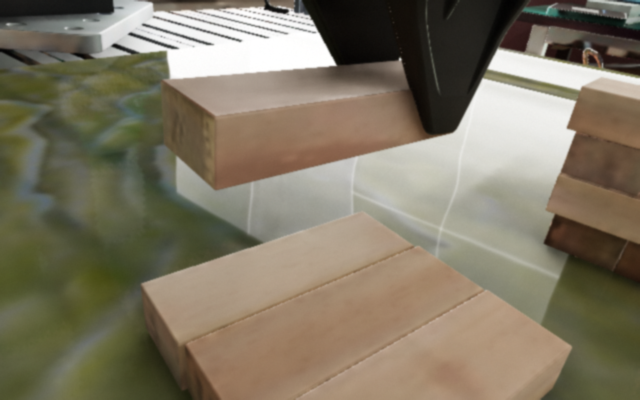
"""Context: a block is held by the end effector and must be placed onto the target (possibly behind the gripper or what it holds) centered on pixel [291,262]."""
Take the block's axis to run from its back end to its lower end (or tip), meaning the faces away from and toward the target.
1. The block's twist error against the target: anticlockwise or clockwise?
The twist error is anticlockwise.
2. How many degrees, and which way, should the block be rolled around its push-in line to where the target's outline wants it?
2° clockwise.
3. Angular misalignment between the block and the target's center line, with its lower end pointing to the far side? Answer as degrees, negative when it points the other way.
0
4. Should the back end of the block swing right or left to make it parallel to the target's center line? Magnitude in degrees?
Left, 1 degree
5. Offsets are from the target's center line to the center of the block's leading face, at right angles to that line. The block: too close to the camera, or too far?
Too far
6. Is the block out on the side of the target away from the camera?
Yes
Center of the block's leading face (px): (326,138)
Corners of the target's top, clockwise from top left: (138,282), (362,209), (416,246), (177,347)
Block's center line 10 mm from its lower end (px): (330,100)
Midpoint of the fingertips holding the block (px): (404,117)
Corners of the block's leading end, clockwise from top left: (163,145), (392,106), (454,133), (214,191)
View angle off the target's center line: 53 degrees
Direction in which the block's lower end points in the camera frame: [-0.11, 0.87, 0.49]
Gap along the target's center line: 34.6 mm
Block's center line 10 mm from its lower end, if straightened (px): (330,100)
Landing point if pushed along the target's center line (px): (314,250)
